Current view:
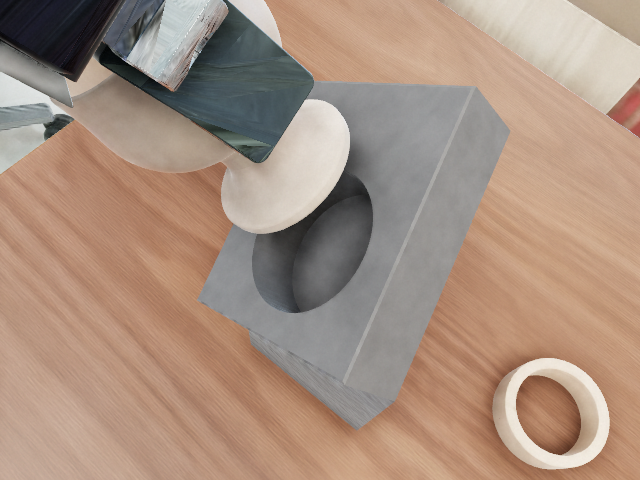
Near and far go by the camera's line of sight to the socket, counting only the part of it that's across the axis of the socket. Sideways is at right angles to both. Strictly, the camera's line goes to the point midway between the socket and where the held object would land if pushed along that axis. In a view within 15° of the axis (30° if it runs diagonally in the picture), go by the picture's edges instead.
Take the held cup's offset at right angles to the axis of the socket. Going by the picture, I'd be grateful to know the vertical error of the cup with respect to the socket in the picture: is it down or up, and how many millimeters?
Up, 13.0 mm
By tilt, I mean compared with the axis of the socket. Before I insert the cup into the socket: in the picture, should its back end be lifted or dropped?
Dropped
